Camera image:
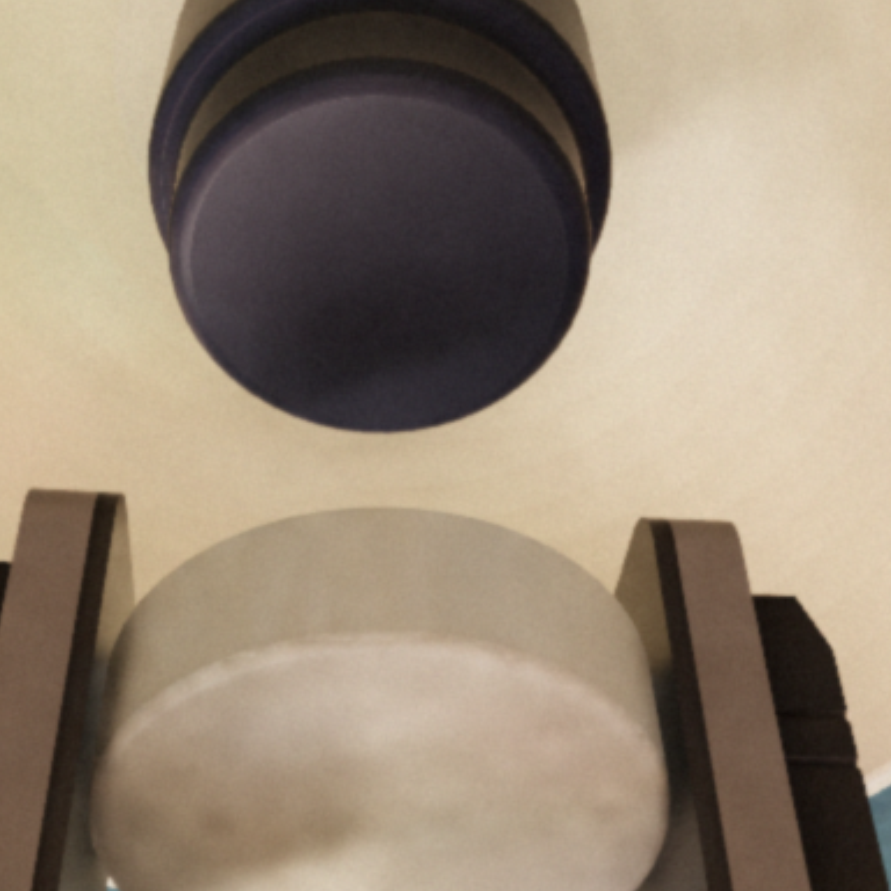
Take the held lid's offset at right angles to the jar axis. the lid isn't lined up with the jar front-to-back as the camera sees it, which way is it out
back, away from the camera
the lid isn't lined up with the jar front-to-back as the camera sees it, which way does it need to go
forward, toward the camera
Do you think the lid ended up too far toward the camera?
No
